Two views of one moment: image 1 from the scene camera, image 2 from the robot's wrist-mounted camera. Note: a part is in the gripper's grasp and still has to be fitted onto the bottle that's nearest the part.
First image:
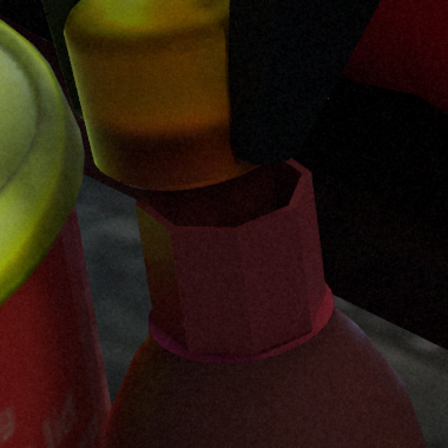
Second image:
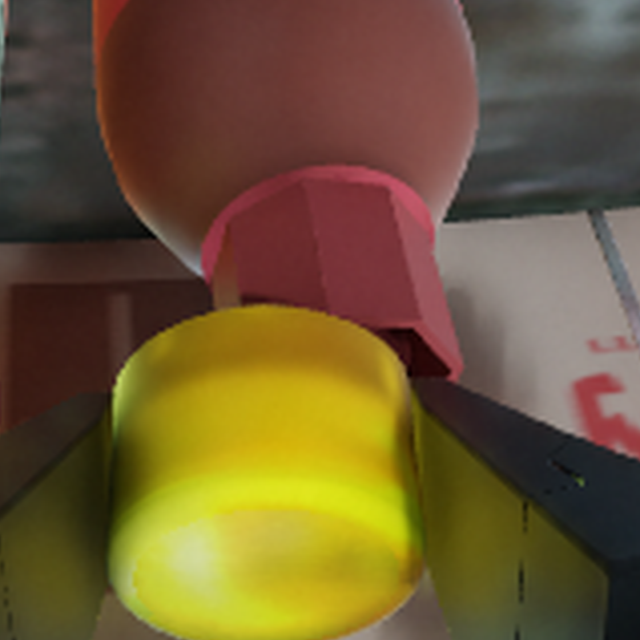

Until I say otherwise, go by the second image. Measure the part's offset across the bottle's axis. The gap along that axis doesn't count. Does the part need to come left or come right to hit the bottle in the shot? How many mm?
Right, 9.7 mm

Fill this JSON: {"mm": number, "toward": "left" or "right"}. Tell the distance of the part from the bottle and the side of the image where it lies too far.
{"mm": 9.7, "toward": "left"}

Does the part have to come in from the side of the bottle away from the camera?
No

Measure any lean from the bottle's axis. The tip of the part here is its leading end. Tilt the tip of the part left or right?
Left

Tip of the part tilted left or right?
Right
